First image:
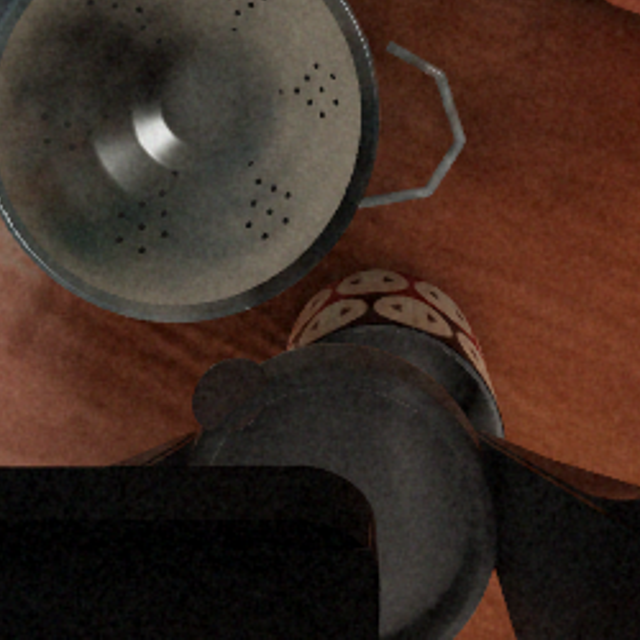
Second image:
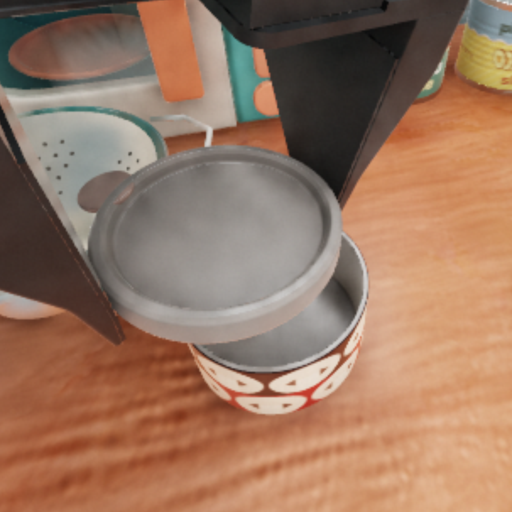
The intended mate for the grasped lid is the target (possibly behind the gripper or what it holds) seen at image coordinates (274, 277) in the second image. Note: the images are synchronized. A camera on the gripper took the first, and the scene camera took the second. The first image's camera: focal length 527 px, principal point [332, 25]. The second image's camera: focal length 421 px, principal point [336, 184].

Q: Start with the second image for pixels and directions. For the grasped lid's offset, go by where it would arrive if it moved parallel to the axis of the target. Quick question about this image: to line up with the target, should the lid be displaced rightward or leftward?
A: It should be displaced rightward.
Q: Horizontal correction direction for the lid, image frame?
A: right
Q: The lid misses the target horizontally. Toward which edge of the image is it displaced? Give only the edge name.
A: left
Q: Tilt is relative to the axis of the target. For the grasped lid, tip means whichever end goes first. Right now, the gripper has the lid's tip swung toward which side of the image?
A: Left
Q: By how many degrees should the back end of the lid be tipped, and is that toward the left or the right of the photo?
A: 4°, toward the left.
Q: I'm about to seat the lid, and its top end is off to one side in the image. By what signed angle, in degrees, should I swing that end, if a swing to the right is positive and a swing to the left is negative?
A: -4°
